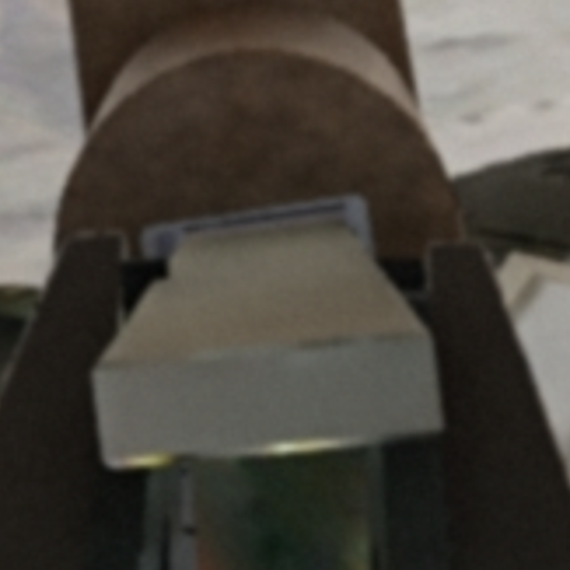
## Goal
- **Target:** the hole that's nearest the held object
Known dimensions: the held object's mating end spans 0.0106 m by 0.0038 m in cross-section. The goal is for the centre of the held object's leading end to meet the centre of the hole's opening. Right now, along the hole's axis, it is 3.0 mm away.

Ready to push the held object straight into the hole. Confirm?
Not yet. Tilt the held object's back end 6° toward the bottom of the picture, pivoting on its leading end. Then push it straight in.
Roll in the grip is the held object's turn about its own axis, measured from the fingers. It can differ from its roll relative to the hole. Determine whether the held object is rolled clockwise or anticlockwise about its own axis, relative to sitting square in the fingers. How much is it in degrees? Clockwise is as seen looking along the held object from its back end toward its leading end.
7° anticlockwise
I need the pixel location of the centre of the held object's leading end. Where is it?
[266, 261]
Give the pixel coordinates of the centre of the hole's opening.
[258, 256]
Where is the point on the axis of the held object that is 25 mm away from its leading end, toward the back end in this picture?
[265, 312]
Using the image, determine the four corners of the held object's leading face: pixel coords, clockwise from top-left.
[178, 238], [345, 216], [354, 284], [187, 305]
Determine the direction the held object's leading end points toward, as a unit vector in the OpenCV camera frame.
[0.00, 0.03, 1.00]
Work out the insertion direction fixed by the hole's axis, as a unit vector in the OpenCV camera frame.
[0.00, -0.07, 1.00]
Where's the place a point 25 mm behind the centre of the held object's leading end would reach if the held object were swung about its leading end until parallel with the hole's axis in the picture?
[267, 367]
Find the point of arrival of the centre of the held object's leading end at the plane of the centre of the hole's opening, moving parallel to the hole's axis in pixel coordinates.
[266, 250]
